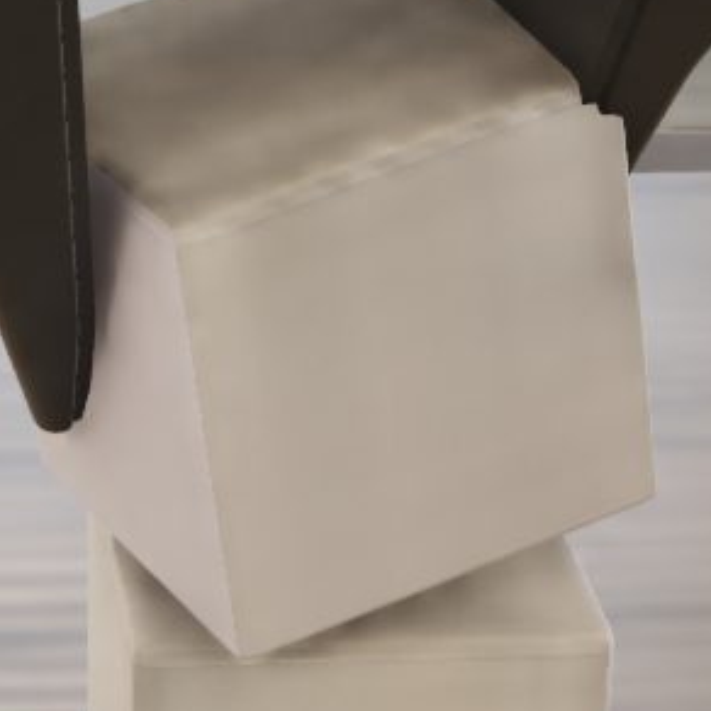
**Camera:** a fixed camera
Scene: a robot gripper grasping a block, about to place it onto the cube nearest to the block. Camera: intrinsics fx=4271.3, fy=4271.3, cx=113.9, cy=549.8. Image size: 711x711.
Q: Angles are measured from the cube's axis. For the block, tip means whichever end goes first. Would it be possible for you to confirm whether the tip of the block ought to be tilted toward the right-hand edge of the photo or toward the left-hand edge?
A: It ought to be tilted toward the left-hand edge.
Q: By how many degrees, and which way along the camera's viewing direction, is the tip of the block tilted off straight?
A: 5° away from the camera
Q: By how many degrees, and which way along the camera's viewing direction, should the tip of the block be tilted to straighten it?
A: 5° toward the camera
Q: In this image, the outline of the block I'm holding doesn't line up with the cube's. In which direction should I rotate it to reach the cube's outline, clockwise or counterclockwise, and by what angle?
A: Clockwise, 20°.
